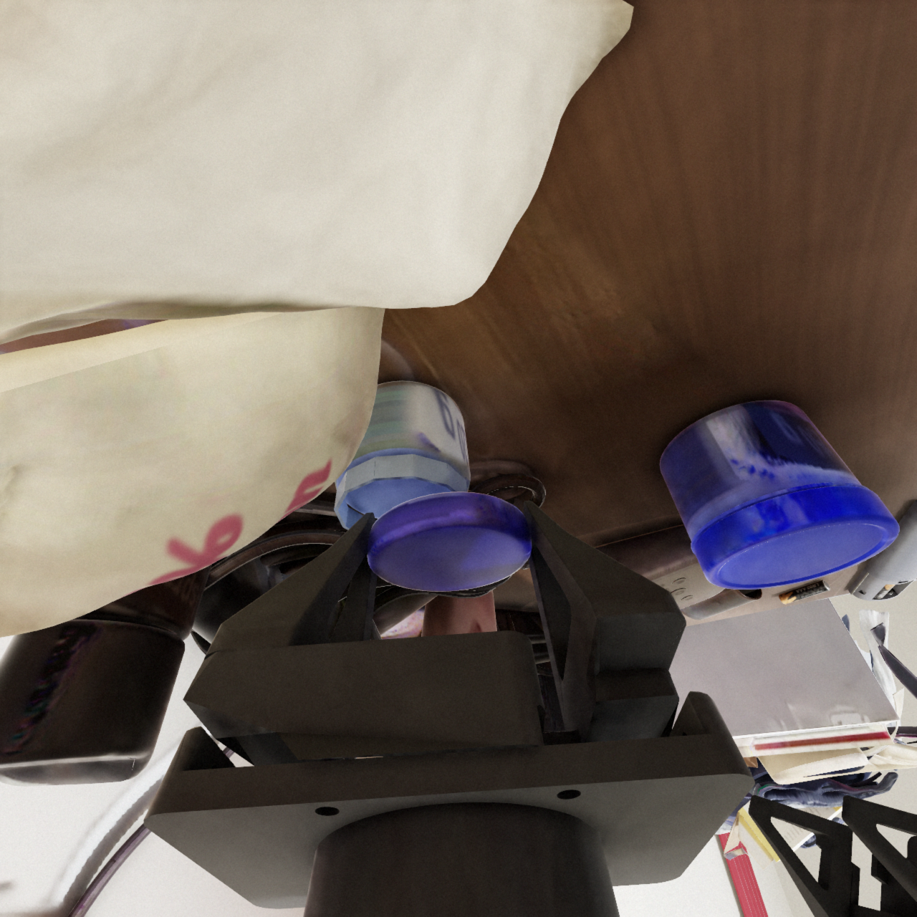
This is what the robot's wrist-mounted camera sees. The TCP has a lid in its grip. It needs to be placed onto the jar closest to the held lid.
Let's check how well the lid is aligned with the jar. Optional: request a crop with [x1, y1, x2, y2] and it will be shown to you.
[270, 310, 650, 690]
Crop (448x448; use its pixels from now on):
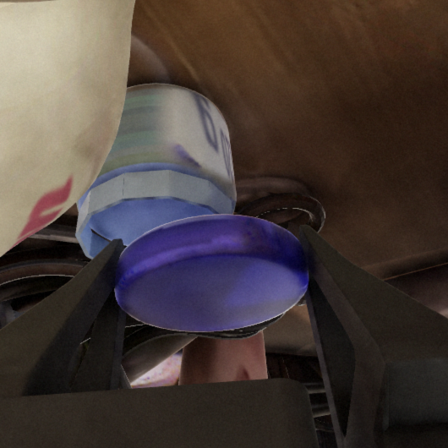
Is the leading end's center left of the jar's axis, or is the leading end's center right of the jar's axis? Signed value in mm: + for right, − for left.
18.3
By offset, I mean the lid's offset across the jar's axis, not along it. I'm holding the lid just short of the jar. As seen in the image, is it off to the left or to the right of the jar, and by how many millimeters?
To the right, 18.3 mm
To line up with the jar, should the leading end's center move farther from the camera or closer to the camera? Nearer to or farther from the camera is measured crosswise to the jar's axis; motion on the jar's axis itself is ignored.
Farther
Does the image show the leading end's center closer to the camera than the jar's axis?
Yes
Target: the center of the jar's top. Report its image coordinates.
[157, 241]
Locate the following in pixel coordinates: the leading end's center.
[212, 260]
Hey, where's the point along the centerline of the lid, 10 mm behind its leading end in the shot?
[214, 289]
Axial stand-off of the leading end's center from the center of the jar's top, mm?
10.6 mm
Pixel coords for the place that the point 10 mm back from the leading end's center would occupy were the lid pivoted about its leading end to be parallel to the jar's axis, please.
[214, 289]
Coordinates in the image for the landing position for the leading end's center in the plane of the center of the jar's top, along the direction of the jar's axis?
[211, 232]
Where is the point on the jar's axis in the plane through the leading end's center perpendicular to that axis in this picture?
[156, 269]
